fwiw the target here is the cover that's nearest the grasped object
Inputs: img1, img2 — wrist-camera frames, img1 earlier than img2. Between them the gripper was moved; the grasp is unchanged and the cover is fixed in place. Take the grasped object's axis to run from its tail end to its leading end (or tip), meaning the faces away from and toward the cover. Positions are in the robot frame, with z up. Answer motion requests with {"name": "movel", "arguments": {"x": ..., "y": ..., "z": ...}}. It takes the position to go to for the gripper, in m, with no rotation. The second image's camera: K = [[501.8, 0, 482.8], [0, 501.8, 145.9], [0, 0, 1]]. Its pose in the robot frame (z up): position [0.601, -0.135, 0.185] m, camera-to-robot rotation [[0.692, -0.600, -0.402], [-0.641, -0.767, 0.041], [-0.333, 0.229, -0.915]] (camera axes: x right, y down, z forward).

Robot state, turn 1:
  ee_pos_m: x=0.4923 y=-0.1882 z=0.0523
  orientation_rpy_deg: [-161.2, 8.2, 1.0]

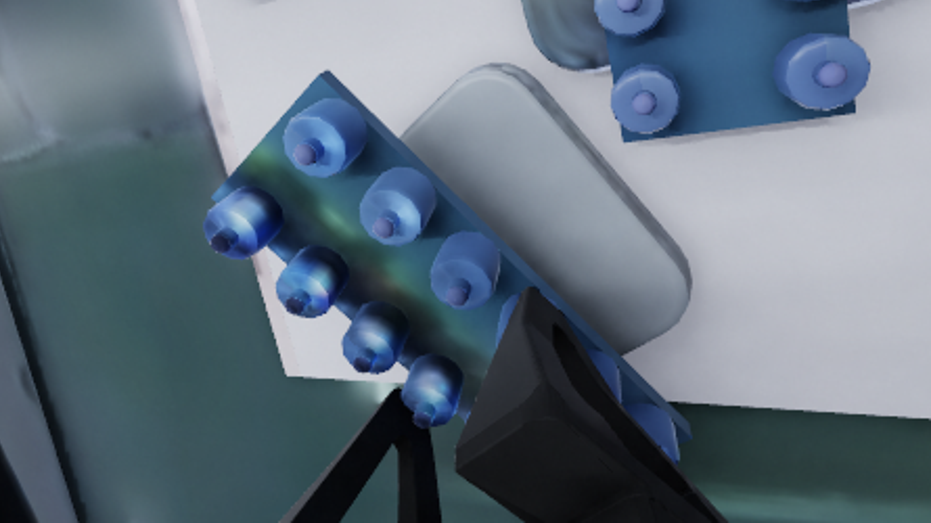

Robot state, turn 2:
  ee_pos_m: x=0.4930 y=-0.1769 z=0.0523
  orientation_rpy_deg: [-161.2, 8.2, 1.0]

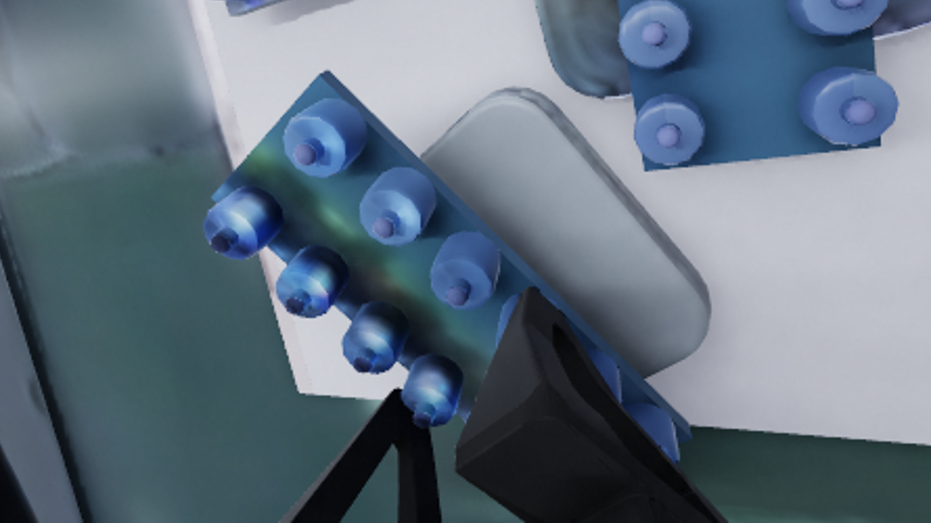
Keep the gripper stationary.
{"name": "movel", "arguments": {"x": 0.4930, "y": -0.1769, "z": 0.0523}}
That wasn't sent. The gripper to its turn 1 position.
{"name": "movel", "arguments": {"x": 0.4923, "y": -0.1882, "z": 0.0523}}
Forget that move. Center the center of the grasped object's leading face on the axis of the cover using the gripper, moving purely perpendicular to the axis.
{"name": "movel", "arguments": {"x": 0.4958, "y": -0.1849, "z": 0.0523}}
